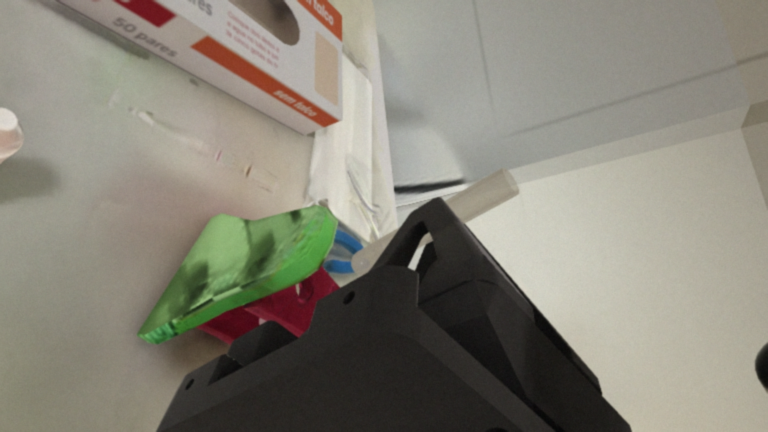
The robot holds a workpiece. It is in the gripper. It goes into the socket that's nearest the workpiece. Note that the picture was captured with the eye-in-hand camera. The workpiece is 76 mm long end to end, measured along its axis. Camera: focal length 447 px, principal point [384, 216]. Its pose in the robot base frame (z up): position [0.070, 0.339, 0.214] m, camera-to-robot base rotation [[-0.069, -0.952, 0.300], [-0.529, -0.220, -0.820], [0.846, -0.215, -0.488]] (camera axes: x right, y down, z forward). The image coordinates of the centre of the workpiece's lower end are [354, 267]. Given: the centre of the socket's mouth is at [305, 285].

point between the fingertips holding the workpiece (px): [436, 216]
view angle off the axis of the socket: 49°
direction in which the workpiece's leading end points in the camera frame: [-0.75, 0.46, 0.48]
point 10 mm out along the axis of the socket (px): [321, 282]
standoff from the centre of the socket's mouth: 37.0 mm
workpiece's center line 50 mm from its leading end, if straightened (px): [463, 246]
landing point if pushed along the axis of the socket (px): [290, 280]
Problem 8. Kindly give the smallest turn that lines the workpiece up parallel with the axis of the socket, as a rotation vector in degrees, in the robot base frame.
[6, -14, 0]
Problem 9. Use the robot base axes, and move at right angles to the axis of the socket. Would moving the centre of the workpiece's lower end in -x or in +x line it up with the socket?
-x
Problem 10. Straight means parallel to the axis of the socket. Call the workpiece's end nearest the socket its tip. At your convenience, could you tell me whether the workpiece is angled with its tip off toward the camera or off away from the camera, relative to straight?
Away
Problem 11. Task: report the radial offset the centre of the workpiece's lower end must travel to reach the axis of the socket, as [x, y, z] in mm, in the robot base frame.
[-1.6, -10.0, 0.0]
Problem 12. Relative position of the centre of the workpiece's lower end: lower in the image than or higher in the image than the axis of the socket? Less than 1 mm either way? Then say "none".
higher
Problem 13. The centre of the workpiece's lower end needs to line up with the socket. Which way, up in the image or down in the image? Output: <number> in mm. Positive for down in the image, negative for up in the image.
3.8
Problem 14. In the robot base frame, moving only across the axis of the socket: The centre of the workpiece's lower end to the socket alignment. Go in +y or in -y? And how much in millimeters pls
-y, 10.0 mm
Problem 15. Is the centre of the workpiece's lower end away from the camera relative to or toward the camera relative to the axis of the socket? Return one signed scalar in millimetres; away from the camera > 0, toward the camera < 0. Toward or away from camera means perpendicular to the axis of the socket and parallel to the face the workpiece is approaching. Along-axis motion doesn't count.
-9.4
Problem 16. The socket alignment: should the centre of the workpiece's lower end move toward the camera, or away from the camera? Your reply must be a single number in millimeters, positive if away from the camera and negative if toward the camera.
9.4
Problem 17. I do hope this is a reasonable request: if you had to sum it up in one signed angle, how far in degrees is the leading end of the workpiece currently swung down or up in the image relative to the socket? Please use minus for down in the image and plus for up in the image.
-15°
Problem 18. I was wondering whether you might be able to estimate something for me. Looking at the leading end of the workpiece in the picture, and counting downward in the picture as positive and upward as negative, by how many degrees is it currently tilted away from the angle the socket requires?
+15°
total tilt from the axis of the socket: 15°
